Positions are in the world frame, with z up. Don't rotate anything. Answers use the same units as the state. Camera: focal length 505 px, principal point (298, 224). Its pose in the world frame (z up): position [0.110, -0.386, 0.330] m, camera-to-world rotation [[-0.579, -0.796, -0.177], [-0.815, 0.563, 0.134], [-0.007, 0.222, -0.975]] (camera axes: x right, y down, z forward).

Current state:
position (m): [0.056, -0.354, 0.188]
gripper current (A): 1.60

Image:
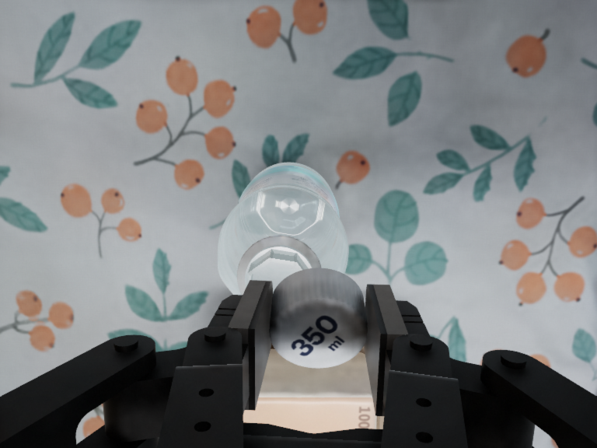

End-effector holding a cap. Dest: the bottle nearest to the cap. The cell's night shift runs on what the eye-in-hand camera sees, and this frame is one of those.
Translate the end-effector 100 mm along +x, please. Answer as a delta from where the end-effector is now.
[0.100, 0.000, 0.000]
